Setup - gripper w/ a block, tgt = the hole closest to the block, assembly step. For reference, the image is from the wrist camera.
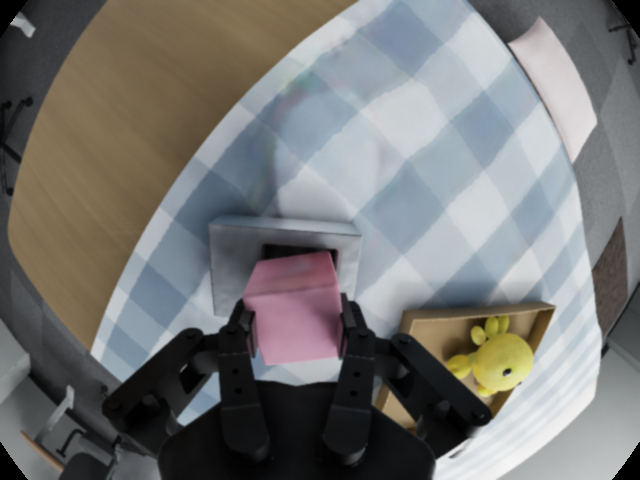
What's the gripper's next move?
Roll the block 13° clockwise, as seen from its tail end. Shift the block 1 mm to the left and 5 mm nearer to the camera. Then slide it straight in.
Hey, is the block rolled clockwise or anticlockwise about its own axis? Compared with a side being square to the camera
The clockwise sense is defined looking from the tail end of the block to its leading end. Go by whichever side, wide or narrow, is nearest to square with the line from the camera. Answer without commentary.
anticlockwise
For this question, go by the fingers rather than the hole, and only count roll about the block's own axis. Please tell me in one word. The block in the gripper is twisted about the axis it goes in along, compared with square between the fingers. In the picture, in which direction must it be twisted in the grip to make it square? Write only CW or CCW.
CW
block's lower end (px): (298, 288)
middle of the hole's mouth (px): (297, 281)
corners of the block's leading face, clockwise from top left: (256, 260), (329, 249), (337, 312), (272, 321)
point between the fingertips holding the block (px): (297, 309)
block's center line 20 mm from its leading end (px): (298, 302)
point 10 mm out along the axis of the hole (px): (297, 288)
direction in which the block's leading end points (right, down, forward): [-0.06, -0.28, 0.96]
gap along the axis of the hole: 1 mm
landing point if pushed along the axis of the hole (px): (298, 287)
